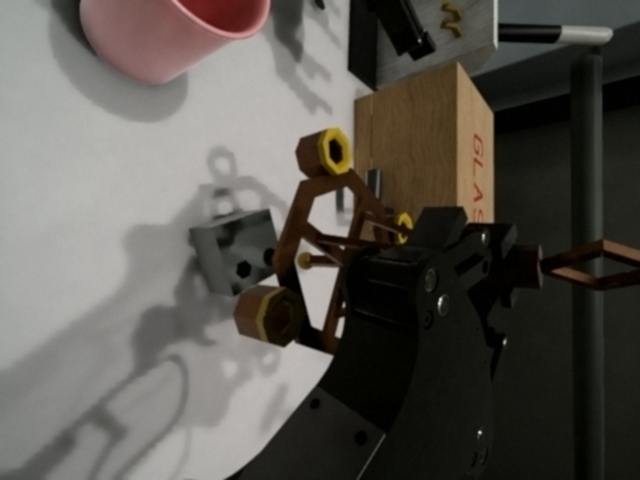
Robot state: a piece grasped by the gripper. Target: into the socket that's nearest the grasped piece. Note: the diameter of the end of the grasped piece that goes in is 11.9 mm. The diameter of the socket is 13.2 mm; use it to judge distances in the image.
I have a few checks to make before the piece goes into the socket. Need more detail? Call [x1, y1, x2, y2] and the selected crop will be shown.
[250, 180, 370, 300]
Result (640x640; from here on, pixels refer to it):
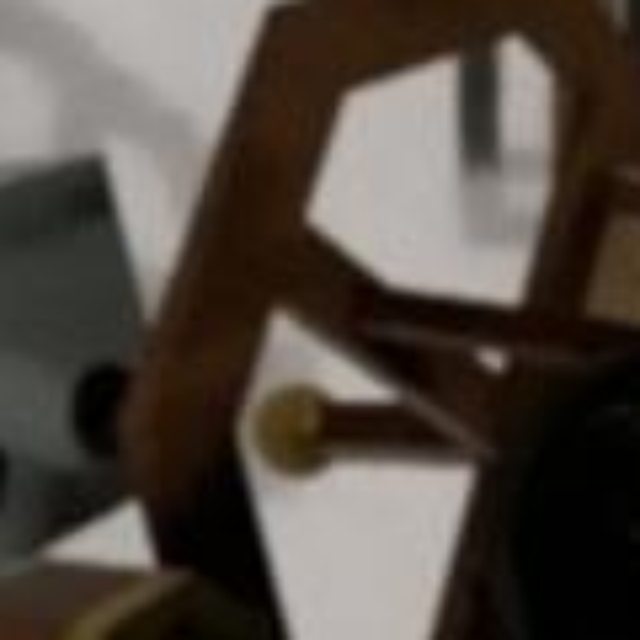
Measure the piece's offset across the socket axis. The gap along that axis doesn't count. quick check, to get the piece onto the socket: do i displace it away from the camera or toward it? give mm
toward the camera, 3.2 mm
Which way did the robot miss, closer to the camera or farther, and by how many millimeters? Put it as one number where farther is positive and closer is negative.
+3.2 mm
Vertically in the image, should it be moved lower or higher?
Higher
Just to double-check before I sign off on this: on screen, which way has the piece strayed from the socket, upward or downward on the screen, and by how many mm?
Downward, 1.5 mm
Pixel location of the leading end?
[264, 430]
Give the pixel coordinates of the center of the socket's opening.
[107, 410]
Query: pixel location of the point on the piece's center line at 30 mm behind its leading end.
[453, 434]
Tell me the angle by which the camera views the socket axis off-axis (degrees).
40°
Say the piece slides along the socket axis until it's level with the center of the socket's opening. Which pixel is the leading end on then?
[125, 422]
